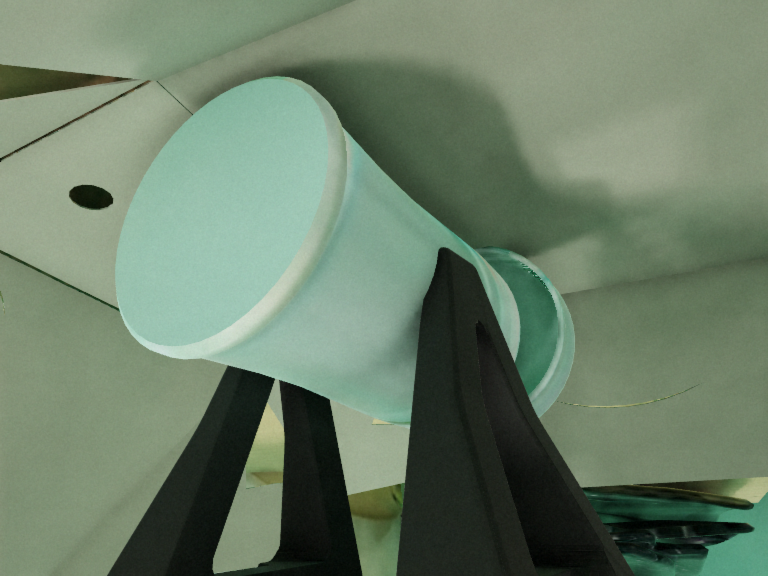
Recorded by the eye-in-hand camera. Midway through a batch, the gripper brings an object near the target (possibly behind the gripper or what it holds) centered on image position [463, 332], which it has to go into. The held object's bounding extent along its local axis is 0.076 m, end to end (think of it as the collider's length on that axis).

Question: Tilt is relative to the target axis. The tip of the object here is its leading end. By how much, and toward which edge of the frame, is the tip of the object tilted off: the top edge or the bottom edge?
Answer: 2° toward the top edge
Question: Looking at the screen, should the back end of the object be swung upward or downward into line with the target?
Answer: upward
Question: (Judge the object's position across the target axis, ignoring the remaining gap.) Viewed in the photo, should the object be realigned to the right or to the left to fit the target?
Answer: Right
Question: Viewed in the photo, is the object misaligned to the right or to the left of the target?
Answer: Left
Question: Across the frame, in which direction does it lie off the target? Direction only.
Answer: left
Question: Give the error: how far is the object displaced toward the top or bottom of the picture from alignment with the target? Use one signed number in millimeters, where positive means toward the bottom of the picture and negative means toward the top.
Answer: +2.0 mm
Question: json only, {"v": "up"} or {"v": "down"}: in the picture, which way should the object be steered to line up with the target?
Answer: {"v": "up"}
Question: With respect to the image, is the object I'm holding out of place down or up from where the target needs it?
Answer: down
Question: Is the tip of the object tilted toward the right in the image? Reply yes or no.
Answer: yes
